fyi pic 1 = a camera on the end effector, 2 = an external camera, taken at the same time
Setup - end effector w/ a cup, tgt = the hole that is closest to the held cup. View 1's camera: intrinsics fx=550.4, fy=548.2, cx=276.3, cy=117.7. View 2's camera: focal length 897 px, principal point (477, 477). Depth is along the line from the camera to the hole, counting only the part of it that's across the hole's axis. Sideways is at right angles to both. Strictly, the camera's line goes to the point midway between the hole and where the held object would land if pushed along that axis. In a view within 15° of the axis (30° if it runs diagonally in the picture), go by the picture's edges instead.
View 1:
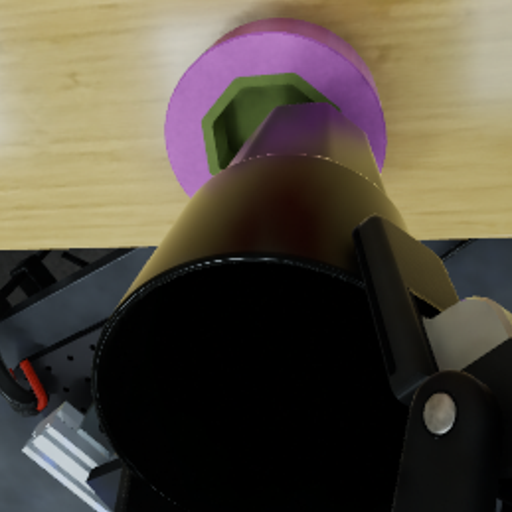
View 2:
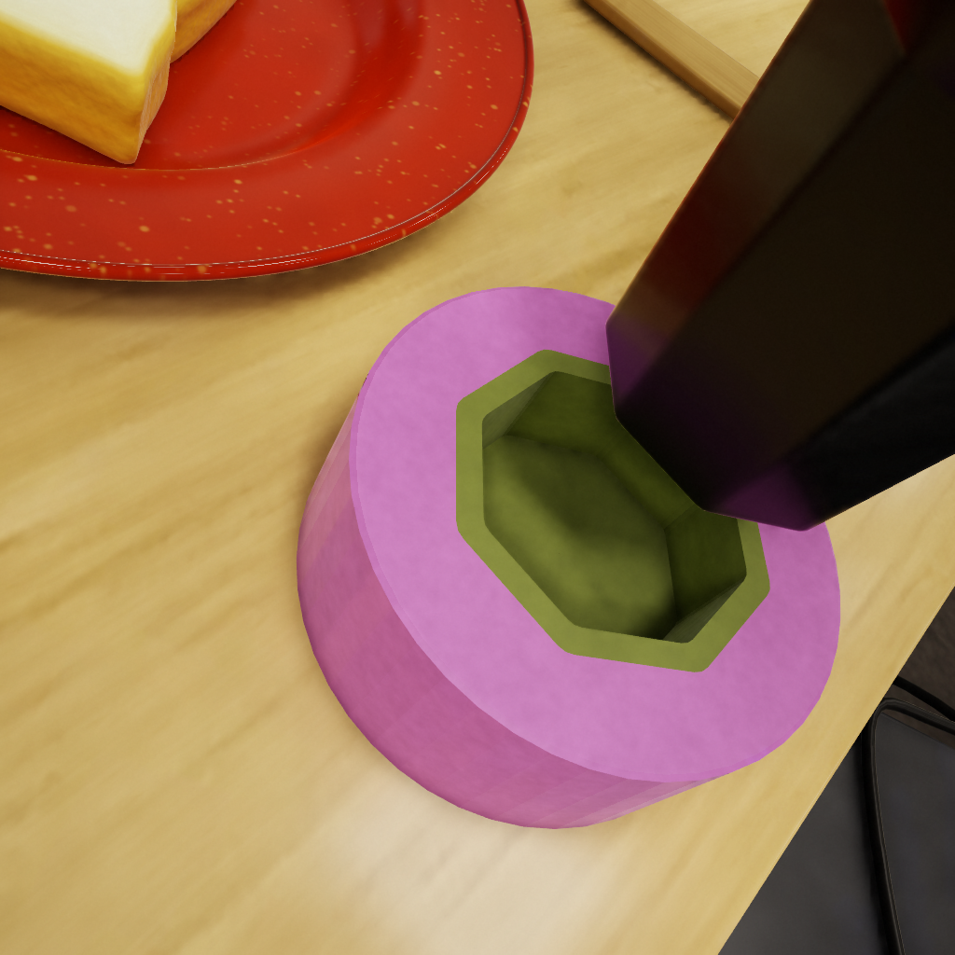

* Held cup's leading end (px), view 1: (307, 159)
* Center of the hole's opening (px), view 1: (273, 142)
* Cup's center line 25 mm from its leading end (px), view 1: (303, 185)
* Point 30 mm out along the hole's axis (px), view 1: (265, 169)
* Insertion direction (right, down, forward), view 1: [0.10, -0.33, 0.94]
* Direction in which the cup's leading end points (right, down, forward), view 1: [0.11, -0.33, 0.94]
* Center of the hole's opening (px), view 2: (617, 498)
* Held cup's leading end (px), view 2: (728, 402)
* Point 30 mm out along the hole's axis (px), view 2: (711, 409)
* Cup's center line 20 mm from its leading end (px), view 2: (801, 335)
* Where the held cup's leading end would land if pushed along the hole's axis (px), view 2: (666, 460)
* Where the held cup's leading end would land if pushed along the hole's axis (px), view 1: (309, 141)
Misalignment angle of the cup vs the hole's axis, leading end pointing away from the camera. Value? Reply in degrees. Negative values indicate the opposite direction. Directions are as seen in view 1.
-0.5
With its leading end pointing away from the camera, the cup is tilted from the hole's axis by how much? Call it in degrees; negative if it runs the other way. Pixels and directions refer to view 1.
-0.5
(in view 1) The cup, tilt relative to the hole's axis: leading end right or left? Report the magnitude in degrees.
0.6 degrees right
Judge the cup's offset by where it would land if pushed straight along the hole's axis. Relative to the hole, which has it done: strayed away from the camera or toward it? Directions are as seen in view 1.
toward
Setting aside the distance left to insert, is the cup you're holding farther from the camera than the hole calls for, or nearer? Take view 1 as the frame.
Nearer
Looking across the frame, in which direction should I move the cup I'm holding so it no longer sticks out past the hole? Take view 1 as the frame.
To the left.
